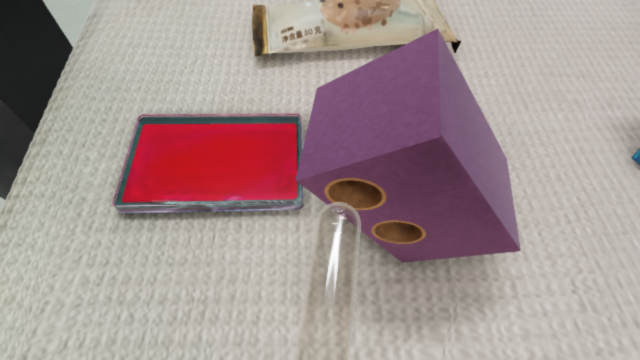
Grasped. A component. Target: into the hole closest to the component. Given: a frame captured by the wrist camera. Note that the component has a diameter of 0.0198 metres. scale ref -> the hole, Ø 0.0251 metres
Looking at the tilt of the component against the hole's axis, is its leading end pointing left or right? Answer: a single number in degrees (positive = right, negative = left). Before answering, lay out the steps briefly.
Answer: Leading end at (341, 205)
50 mm back along its center line: (327, 317)
If it were straight, that would be at (324, 317)
The difference has a component of 2.6 px right
At about 2.59 px/mm, that's 2.6 / 2.59 = 1.0 mm
Its rear end leans asin(1.0 / 50) = 1° that way, so its leading end points left
Final answer: -1
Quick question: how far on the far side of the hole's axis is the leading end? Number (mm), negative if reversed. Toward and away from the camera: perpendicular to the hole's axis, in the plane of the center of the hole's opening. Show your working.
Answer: Leading end at (341, 205), hole at (355, 195)
Gap along the axis ≈ 5.4 mm
Pushed straight in, it lands at (342, 195)
Its miss has a component of 1.8 px away from the camera
Scale that way ≈ 1.08 px/mm
Offset = 1.8 / 1.08 = 1.7 mm
Final answer: 1.7
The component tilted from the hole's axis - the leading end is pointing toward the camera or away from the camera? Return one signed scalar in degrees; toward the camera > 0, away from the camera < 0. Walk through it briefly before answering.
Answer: Leading end at (341, 205)
50 mm back along its center line: (327, 317)
If it were straight, that would be at (324, 317)
The difference has a component of 0.2 px toward the camera
At about 0.53 px/mm, that's 0.2 / 0.53 = 0.4 mm
Its rear end leans asin(0.4 / 50) = 0° that way
Final answer: 0
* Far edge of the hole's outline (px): (352, 207)
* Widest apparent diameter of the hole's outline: 54 px
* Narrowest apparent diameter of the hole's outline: 27 px
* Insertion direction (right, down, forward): [0.16, -0.83, 0.53]
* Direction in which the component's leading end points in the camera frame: [0.14, -0.83, 0.54]
